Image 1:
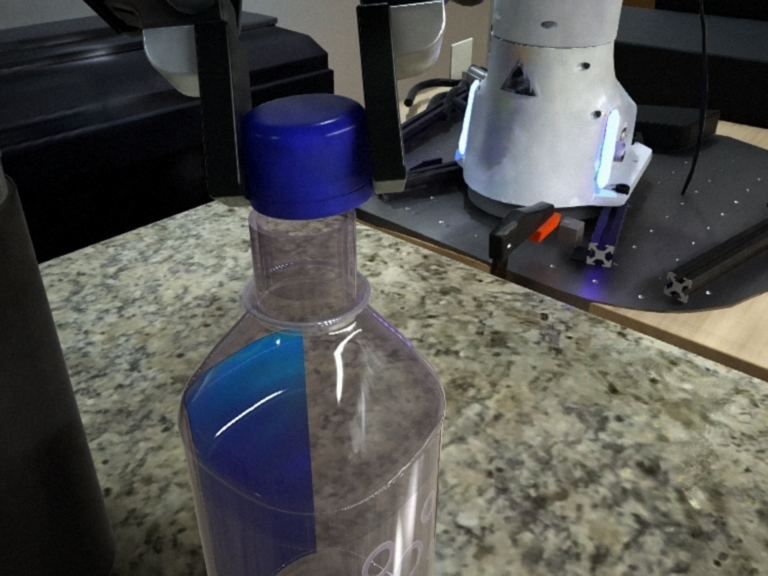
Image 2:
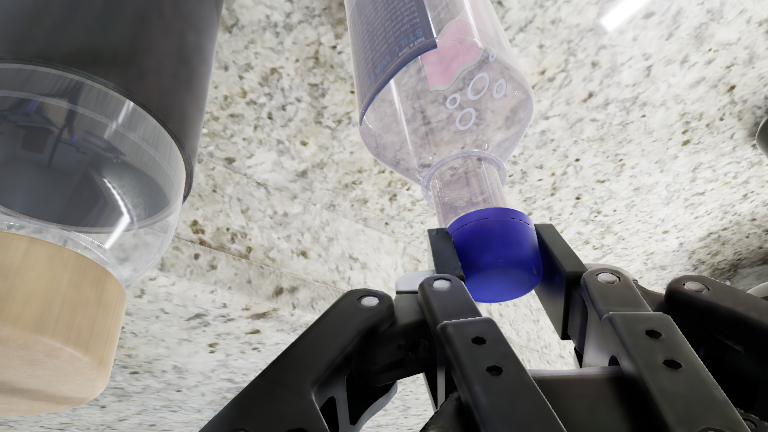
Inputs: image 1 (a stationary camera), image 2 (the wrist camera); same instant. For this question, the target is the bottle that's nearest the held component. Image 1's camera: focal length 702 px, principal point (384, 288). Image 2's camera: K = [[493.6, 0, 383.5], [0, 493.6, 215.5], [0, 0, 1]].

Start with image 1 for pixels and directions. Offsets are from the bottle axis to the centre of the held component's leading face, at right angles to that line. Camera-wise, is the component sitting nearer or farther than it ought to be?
farther
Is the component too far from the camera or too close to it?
Too far from the camera, by 2.2 mm.
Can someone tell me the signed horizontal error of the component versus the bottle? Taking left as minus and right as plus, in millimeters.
+2.9 mm
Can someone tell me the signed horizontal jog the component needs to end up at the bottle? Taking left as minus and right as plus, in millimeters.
-2.9 mm
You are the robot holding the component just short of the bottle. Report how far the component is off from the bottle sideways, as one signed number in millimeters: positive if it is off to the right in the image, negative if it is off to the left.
+2.9 mm
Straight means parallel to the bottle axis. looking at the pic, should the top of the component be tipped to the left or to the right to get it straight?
right
